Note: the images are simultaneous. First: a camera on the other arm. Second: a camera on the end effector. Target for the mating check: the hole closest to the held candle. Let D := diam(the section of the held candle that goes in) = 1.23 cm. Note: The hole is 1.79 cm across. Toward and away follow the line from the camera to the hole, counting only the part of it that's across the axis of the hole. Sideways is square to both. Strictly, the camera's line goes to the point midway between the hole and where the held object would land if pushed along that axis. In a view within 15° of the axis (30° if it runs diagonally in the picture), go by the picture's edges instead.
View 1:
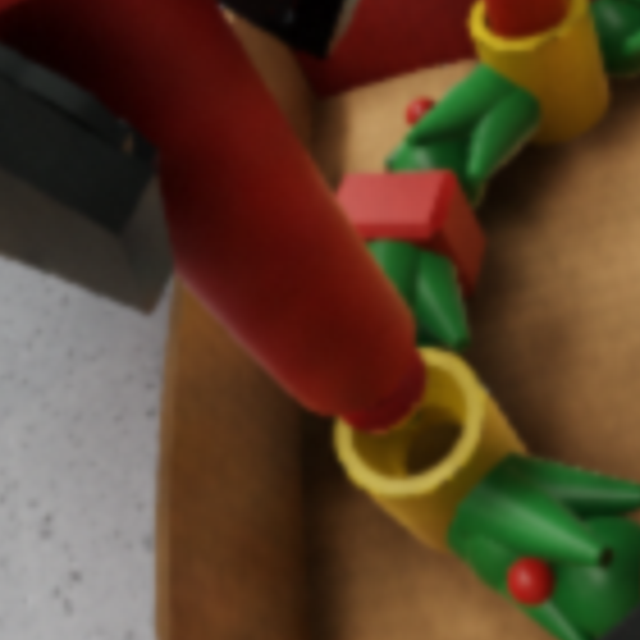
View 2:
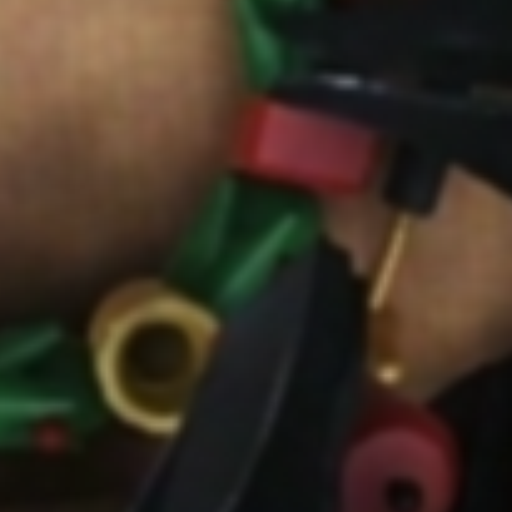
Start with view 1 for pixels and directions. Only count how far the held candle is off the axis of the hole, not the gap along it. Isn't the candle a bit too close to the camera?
Yes
